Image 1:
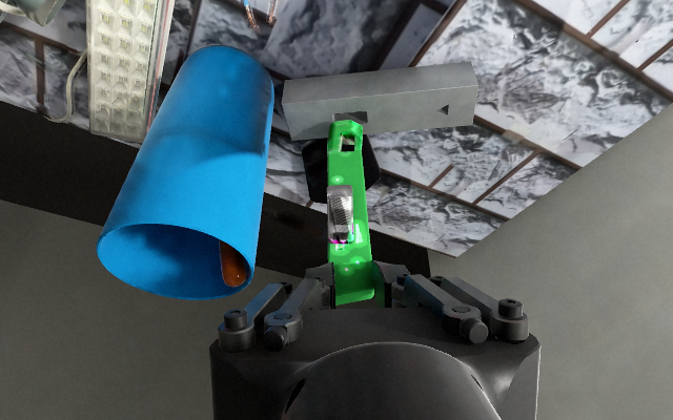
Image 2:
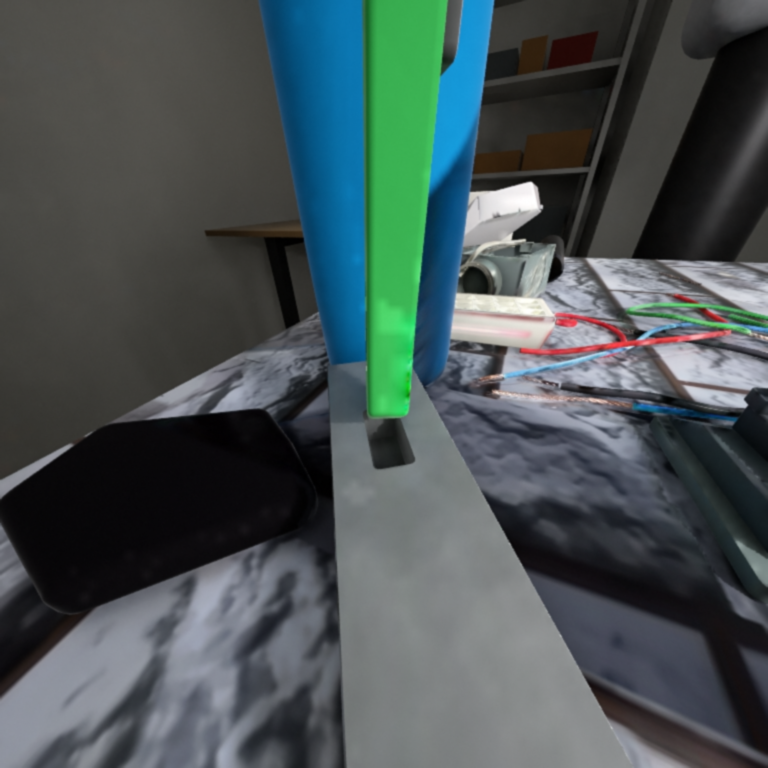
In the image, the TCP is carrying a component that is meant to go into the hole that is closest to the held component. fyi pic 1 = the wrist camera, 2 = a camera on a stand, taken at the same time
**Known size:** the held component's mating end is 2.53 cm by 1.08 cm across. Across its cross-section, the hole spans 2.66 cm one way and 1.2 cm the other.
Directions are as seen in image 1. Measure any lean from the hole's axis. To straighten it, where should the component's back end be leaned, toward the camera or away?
It should be leaned away from the camera.
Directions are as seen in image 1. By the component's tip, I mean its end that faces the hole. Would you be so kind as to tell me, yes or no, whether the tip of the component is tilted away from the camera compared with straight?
Yes
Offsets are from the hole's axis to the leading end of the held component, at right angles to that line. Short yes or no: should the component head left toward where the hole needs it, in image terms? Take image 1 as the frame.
No
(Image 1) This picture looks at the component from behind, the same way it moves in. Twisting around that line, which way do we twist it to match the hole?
Counterclockwise.
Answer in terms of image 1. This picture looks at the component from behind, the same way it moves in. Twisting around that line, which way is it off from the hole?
Clockwise.
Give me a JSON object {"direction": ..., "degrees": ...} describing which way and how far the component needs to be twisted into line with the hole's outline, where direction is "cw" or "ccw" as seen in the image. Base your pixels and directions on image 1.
{"direction": "ccw", "degrees": 6}
